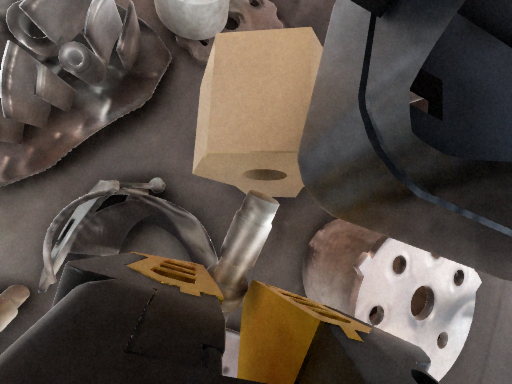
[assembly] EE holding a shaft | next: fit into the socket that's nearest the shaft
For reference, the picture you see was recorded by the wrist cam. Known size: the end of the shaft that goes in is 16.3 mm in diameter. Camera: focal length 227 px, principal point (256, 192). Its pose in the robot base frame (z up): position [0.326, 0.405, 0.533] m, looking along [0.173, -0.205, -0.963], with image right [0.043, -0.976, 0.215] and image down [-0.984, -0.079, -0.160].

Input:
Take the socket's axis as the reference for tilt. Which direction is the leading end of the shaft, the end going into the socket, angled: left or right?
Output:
right
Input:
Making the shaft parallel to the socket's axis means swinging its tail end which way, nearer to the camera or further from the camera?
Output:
nearer
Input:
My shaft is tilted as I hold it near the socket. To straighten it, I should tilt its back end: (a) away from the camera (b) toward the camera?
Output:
b
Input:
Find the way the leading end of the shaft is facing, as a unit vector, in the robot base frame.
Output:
[0.88, -0.28, 0.38]
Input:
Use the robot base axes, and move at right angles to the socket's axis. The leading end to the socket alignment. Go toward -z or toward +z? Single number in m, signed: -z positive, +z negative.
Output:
0.0018
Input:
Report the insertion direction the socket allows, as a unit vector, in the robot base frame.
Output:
[1.00, 0.00, 0.00]
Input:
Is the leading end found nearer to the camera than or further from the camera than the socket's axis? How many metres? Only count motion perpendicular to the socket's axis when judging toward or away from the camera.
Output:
0.0018 m nearer
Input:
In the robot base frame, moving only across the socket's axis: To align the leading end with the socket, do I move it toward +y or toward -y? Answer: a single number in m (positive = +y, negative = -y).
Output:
-0.0003
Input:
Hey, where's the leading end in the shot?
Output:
(264, 196)
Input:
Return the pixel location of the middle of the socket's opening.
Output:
(264, 175)
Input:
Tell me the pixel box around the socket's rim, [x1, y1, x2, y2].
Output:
[242, 169, 287, 180]
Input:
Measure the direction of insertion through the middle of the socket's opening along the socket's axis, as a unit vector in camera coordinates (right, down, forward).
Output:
[0.04, -0.98, 0.17]
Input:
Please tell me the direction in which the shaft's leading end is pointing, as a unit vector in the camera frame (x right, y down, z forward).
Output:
[0.40, -0.90, -0.16]
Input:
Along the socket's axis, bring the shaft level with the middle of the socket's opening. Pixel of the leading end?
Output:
(265, 174)
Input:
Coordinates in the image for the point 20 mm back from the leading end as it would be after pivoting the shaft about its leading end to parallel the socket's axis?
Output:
(262, 246)
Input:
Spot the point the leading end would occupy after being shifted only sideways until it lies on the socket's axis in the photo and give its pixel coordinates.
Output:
(263, 197)
